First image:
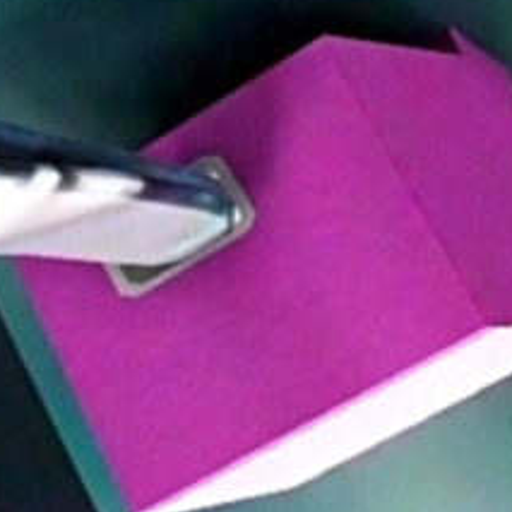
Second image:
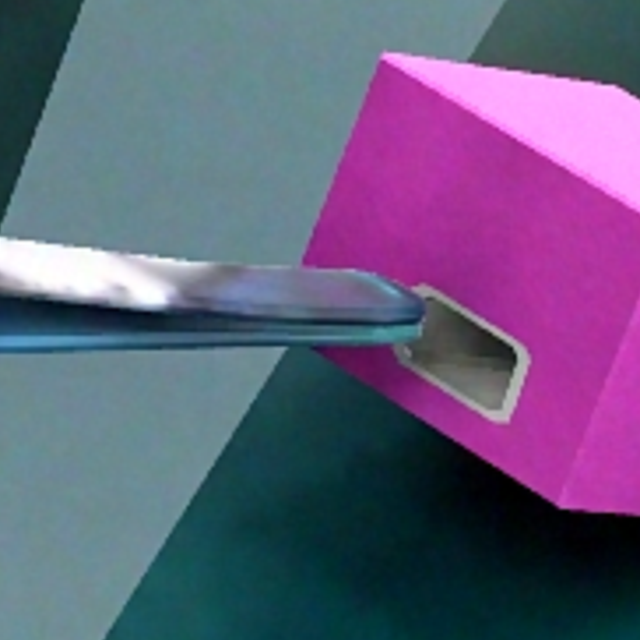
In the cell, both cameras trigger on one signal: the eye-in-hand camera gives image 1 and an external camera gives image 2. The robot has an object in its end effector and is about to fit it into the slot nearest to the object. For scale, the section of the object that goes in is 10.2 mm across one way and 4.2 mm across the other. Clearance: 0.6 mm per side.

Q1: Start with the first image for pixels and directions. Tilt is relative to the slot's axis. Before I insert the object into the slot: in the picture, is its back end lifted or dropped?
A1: Lifted
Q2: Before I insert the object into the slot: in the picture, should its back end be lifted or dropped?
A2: Dropped
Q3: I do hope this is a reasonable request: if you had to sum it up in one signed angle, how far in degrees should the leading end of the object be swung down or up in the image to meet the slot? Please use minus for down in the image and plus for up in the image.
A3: +4°
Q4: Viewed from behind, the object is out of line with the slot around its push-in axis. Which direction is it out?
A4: Counterclockwise
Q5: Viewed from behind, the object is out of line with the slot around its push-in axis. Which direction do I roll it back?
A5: Clockwise
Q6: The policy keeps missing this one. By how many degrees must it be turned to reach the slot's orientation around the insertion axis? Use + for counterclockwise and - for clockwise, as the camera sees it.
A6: -3°
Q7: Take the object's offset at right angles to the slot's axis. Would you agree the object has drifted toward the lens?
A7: Yes
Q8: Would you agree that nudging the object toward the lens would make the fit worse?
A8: Yes
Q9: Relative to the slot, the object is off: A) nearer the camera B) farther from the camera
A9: A
